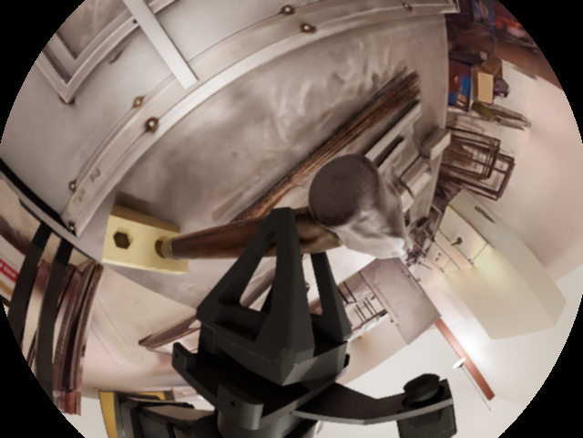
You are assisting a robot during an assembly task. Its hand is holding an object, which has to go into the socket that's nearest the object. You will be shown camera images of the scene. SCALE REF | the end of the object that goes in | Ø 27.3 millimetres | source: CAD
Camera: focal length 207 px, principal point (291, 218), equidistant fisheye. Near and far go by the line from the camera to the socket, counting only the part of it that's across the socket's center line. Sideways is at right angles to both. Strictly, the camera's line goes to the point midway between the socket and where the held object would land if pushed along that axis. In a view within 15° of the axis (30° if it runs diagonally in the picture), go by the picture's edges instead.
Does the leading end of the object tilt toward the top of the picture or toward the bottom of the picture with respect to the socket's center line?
up
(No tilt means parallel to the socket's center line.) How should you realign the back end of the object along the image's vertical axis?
Tilt it up
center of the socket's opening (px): (164, 247)
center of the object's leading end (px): (170, 249)
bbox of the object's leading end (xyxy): [160, 239, 178, 259]
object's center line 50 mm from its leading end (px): (187, 247)
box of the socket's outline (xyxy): [154, 236, 174, 258]
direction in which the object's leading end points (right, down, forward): [-0.83, 0.16, 0.54]
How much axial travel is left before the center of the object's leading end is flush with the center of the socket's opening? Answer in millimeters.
Unclear from this far: probably 6 to 37 mm. A closer look would settle it.
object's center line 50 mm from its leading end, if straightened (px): (185, 241)
